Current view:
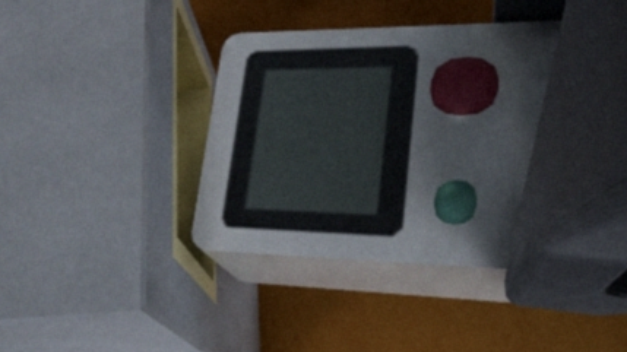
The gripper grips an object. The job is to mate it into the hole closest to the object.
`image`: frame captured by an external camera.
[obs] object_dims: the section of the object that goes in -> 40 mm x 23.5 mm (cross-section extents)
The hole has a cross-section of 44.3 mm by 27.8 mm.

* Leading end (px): (227, 163)
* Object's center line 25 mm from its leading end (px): (361, 167)
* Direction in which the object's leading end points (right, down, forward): [-0.94, -0.07, 0.32]
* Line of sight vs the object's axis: 71 degrees
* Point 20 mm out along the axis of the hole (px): (301, 139)
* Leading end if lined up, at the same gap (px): (226, 147)
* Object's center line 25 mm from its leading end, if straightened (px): (362, 149)
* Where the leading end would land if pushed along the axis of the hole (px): (196, 167)
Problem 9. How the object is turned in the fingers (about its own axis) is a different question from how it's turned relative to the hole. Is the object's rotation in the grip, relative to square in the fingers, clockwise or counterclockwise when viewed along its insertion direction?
Counterclockwise
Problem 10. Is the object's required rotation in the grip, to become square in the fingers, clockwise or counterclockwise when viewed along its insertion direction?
Clockwise
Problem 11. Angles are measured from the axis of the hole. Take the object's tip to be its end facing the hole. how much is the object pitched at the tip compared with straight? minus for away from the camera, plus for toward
-10°
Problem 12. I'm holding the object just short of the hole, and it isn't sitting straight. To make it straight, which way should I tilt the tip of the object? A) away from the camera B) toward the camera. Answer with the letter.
B
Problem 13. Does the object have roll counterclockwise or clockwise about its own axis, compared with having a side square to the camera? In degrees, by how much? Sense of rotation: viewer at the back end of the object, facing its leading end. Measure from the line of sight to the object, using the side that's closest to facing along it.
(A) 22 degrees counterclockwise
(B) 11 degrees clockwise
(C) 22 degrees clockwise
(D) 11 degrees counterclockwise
C
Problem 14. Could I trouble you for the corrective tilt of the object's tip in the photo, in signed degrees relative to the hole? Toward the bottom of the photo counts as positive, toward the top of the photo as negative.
+7°
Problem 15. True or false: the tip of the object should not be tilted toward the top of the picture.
True
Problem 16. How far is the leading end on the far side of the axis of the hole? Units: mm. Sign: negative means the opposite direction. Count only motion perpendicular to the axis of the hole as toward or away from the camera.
-1.2
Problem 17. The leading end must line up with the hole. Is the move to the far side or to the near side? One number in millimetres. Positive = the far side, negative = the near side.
1.2
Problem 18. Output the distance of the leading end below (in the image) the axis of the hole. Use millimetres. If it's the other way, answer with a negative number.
3.0
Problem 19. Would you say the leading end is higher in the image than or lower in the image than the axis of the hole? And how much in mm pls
Lower, 3.0 mm
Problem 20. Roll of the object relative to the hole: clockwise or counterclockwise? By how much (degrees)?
Counterclockwise, 2 degrees
